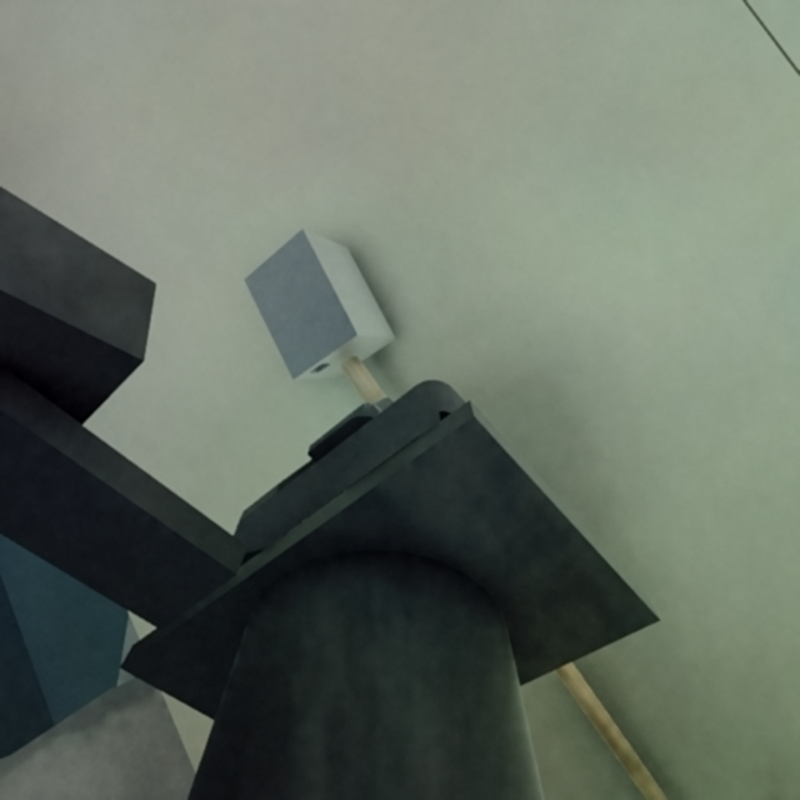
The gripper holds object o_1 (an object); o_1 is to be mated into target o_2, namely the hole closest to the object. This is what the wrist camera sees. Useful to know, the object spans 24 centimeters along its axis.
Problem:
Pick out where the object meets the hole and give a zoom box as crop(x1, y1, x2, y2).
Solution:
crop(290, 320, 420, 450)
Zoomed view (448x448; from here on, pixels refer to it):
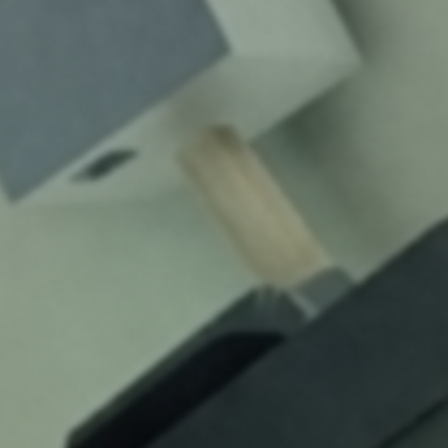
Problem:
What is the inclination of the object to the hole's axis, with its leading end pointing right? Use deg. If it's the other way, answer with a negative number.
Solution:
-8
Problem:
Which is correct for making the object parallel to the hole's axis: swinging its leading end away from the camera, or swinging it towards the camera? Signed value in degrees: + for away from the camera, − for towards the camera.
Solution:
-2
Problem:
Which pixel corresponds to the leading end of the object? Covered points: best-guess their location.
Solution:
(200, 141)
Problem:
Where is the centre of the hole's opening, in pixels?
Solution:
(103, 166)
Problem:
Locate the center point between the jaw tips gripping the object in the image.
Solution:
(342, 339)
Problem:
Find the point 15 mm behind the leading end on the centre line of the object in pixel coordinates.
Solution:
(270, 239)
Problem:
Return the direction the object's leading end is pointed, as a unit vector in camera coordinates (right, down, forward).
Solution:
[-0.57, -0.81, 0.15]
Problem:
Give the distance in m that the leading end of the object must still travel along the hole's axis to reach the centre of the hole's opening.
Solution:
0.0024 m
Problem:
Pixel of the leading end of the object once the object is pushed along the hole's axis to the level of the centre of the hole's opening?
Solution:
(192, 124)
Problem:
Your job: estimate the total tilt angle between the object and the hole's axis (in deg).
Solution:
8
